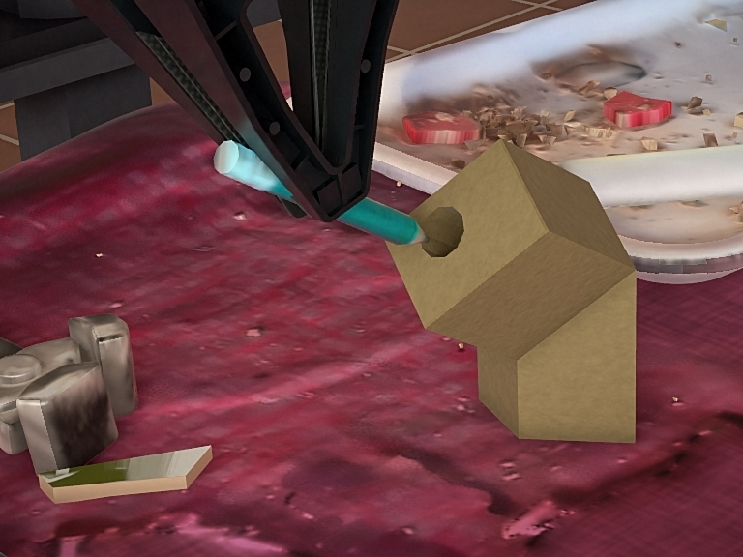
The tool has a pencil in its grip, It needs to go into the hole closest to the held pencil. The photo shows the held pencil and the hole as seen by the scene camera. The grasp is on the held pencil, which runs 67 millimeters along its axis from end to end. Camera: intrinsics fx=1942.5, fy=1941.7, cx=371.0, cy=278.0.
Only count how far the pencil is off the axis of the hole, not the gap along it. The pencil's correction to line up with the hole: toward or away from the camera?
Toward
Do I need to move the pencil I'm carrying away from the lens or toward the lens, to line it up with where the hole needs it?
I need to move it toward the lens.
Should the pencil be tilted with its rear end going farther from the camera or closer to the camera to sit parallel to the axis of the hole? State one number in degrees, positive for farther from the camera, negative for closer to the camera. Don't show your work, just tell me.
-1
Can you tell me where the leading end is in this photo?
[427, 240]
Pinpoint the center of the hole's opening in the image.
[441, 232]
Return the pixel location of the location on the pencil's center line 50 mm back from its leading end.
[281, 180]
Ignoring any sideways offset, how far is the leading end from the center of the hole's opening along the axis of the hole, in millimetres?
1 mm
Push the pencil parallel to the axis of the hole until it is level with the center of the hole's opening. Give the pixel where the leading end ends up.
[429, 241]
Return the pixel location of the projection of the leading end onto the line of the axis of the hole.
[439, 231]
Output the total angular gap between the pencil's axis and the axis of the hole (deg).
1°
